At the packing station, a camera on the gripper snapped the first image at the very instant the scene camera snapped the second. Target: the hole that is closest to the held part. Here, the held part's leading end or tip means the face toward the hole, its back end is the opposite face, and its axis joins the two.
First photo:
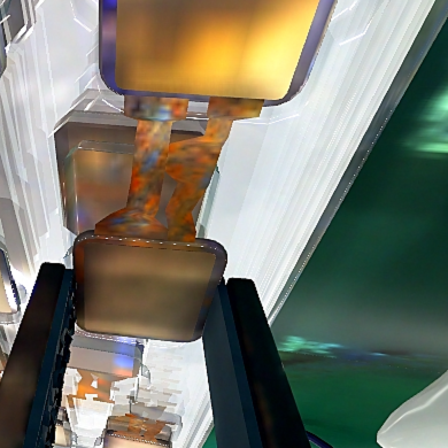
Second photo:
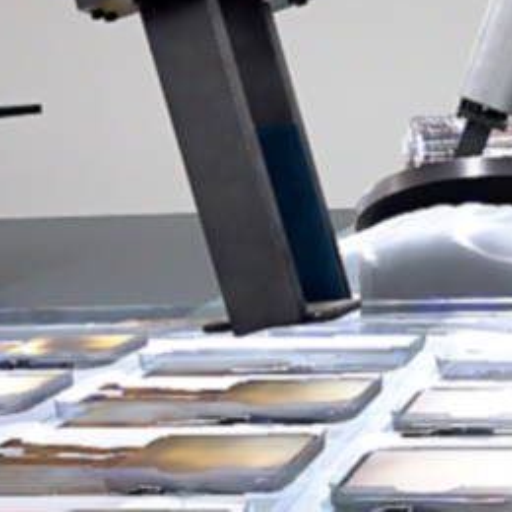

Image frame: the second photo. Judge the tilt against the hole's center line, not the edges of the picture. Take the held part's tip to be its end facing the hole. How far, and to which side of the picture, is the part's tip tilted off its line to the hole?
4° to the right
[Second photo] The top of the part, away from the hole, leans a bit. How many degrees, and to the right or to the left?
4° to the left
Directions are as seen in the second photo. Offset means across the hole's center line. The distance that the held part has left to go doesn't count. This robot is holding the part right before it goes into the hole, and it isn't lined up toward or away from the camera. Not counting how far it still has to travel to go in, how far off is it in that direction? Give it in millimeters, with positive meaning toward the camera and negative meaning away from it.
-3.6 mm
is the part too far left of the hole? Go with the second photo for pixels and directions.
no
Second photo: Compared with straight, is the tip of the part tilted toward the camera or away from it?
The tip is tilted 5° toward the camera.
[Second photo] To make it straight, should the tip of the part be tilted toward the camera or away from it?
The tip should be tilted 5° away from the camera.
